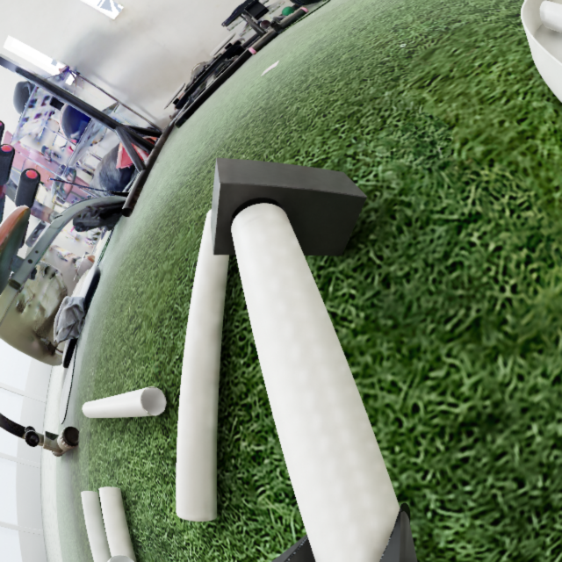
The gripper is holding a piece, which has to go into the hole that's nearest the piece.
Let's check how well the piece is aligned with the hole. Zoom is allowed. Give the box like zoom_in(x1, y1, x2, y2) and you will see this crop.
zoom_in(140, 150, 450, 460)
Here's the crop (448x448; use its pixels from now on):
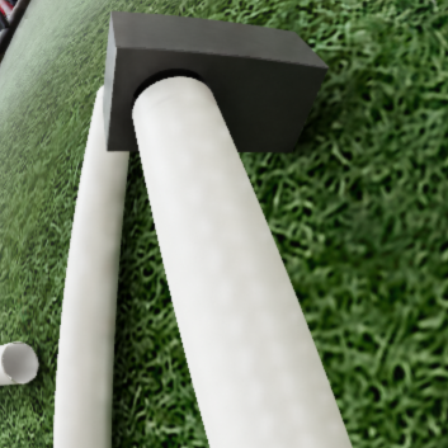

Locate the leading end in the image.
(173, 110)

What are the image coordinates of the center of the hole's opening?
(172, 104)

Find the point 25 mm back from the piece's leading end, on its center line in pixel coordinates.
(189, 161)

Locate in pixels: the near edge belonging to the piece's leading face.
(163, 78)

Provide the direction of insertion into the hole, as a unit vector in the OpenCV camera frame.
[-0.24, -0.71, 0.66]

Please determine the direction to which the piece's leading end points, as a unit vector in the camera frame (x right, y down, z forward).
[-0.25, -0.77, 0.59]

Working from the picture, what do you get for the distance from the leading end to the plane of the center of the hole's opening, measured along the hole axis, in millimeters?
4

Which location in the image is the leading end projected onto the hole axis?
(174, 111)

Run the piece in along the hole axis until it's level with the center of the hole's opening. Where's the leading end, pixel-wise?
(171, 103)

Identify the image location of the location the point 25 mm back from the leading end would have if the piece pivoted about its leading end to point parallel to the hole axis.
(188, 156)

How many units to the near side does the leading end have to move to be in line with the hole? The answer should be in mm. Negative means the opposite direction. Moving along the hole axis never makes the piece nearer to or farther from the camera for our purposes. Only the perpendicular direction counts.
-1

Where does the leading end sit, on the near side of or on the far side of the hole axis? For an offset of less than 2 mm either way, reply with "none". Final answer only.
none

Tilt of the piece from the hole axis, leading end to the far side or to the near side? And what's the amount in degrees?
5° to the near side

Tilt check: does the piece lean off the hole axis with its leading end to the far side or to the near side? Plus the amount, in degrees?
5° to the near side
